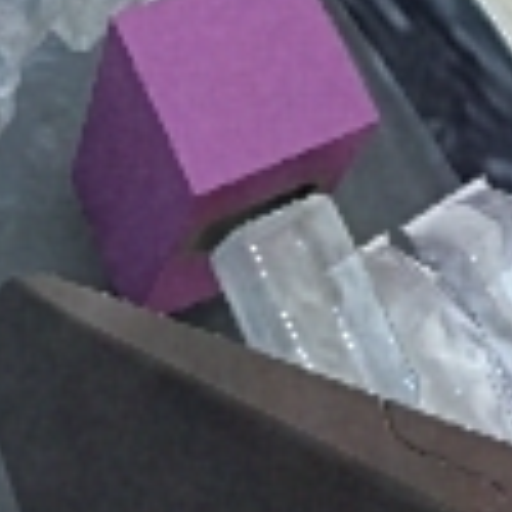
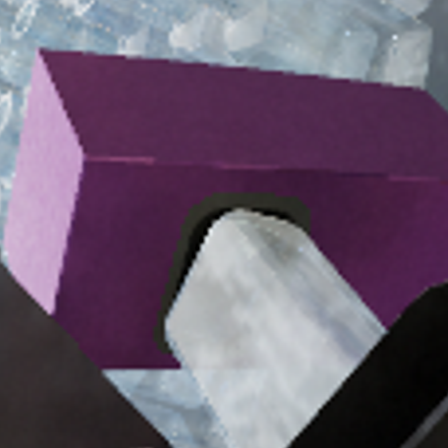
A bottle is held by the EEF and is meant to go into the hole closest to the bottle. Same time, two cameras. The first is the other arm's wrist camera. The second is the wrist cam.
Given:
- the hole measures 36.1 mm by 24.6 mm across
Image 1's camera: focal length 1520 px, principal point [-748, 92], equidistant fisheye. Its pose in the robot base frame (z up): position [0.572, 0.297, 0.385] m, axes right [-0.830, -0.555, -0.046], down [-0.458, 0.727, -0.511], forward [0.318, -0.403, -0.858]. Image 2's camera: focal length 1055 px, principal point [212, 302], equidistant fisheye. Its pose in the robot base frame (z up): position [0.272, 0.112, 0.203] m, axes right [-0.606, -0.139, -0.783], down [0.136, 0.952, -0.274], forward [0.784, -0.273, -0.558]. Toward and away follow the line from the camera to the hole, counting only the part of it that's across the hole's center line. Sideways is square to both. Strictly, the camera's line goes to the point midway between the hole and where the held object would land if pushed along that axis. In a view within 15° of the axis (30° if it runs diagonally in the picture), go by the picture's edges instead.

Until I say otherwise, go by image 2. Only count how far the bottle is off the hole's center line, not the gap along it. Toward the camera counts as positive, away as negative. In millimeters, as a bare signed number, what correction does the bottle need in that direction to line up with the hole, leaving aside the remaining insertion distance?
-3
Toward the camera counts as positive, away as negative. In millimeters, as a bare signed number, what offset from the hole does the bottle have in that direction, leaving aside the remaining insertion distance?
3
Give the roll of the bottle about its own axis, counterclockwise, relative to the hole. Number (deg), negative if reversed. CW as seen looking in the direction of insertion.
-13
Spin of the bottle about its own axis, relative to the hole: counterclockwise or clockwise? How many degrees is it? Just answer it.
13 deg clockwise
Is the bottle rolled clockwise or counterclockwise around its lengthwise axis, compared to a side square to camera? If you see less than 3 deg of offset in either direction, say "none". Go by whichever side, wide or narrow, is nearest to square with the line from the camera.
counterclockwise
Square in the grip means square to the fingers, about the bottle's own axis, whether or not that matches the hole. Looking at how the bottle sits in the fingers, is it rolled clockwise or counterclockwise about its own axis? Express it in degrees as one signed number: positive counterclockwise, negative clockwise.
+14
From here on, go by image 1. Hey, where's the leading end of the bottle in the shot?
[267, 223]
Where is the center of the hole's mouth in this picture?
[254, 218]
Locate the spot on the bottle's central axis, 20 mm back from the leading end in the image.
[300, 291]
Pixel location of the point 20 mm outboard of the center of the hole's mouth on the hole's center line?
[284, 287]
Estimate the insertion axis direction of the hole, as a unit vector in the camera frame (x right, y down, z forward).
[-0.16, -0.84, 0.51]
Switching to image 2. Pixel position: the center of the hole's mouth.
[231, 279]
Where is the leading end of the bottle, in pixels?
[230, 280]
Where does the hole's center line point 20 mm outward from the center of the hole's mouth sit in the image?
[264, 336]
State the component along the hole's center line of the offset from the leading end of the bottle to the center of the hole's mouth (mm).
3
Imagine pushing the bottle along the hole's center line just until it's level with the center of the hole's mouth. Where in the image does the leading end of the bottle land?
[225, 272]
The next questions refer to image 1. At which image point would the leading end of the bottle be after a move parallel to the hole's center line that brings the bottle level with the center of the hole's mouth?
[262, 213]
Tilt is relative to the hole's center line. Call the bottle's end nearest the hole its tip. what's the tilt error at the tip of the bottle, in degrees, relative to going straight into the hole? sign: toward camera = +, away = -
+3°
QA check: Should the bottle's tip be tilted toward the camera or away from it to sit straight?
The tip should be tilted 3° away from the camera.
